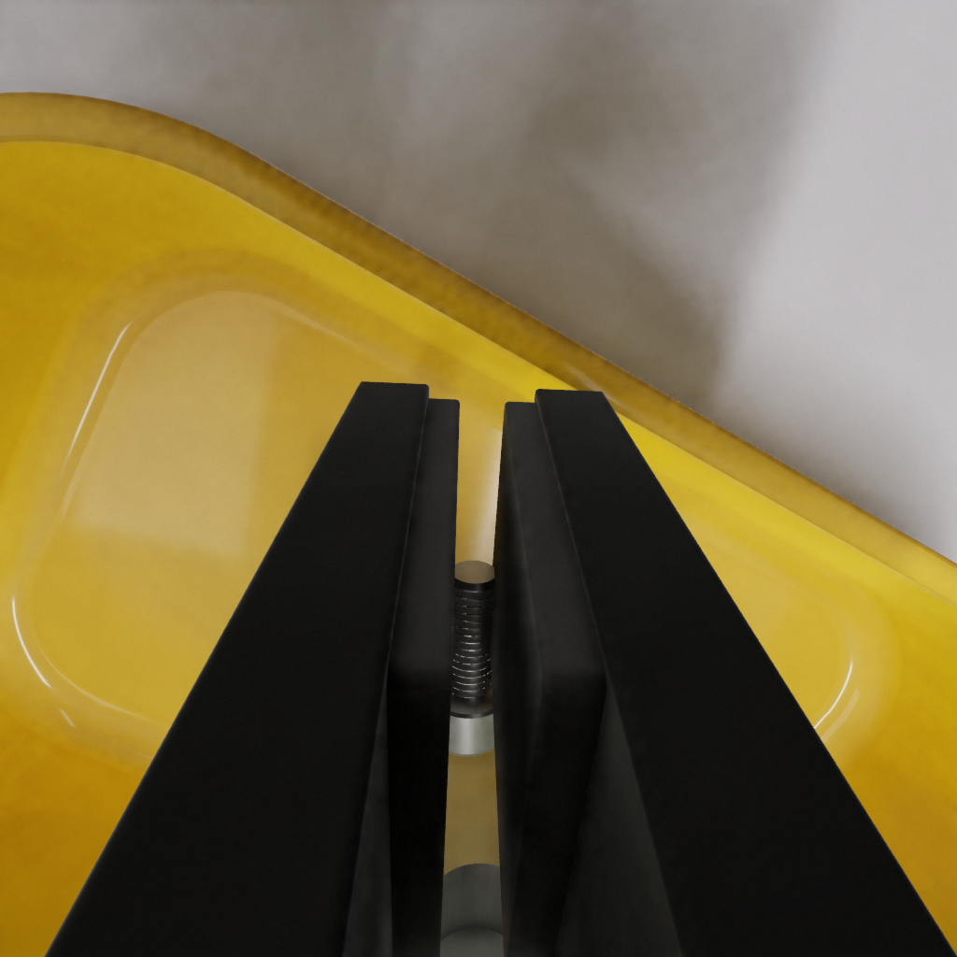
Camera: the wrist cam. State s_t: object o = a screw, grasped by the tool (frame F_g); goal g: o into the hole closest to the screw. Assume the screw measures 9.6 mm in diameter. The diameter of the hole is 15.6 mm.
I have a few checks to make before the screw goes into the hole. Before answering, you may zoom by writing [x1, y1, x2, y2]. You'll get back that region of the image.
[140, 367, 730, 957]
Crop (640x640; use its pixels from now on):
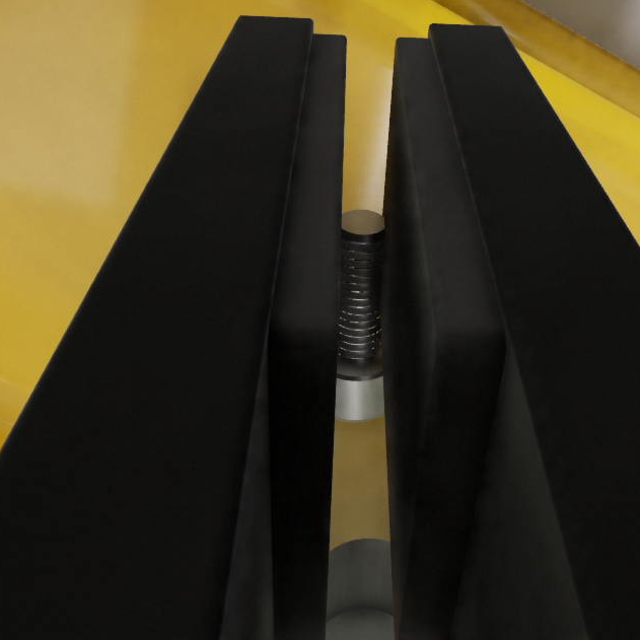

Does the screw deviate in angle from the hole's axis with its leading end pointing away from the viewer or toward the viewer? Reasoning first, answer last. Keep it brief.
If it were straight, the screw would be seen about 51° from end-on
It's seen about 47° from end-on
Its rear end leans 51 - 47 = 4° toward the viewer, so its leading end points away from the viewer
=> away

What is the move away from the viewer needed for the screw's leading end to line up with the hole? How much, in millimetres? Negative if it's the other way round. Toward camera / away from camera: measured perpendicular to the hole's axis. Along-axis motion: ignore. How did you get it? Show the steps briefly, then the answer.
Leading end at (353, 390), hole at (371, 594)
Gap along the axis ≈ 29.9 mm
Pushed straight in, it lands at (341, 598)
Its miss has a component of 6.9 px toward the viewer
Scale that way ≈ 7.88 px/mm
Offset = 6.9 / 7.88 = 0.9 mm
=> 0.9

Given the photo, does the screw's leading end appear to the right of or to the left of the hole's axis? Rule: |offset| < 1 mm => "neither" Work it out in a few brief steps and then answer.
Leading end at (353, 390), hole at (371, 594)
Gap along the axis ≈ 29.9 mm
Pushed straight in, it lands at (341, 598)
Its miss has a component of 30.0 px to the left
Scale that way ≈ 8.3 px/mm
Offset = 30.0 / 8.3 = 3.6 mm
=> left
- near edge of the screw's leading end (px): (349, 425)
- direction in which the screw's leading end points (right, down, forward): [-0.05, 0.92, 0.38]
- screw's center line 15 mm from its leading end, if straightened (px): (360, 265)
